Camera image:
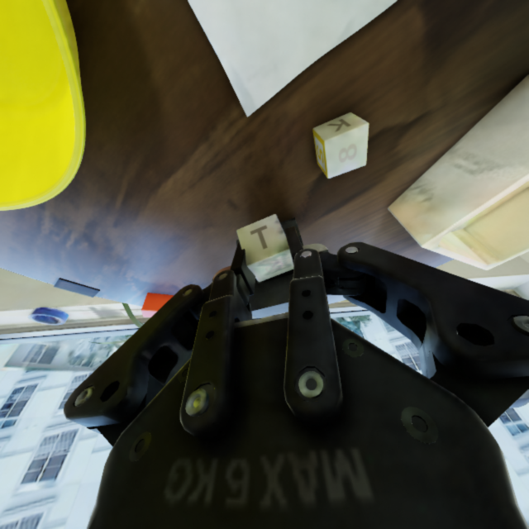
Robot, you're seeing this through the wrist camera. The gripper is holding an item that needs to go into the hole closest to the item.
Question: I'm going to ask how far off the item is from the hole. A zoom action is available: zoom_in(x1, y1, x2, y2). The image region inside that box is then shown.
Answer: zoom_in(210, 230, 330, 350)
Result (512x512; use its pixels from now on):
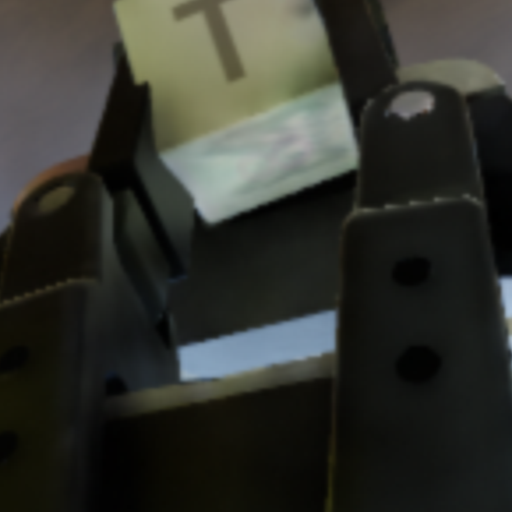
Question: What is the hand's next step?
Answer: Swing the item's rear end 5° left, pivoting on its leading end. Turn it 8° clockwise, as seen from its rear end. Shift the item 3.4 mm up in the image. Then push it straight in.
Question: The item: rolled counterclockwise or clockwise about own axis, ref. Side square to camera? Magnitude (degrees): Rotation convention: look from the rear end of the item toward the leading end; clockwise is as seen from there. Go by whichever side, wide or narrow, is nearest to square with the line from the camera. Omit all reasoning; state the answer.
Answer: clockwise, 4°
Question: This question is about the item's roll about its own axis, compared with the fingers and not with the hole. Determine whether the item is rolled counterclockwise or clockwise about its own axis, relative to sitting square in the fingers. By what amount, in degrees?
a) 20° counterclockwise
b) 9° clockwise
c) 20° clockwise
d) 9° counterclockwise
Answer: d
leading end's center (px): [261, 126]
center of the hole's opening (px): [275, 122]
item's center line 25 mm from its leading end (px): [227, 54]
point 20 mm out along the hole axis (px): [242, 73]
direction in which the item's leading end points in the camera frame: [0.25, 0.43, 0.87]
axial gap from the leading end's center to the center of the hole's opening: 5.9 mm
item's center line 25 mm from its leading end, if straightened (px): [214, 60]
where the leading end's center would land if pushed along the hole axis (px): [270, 139]
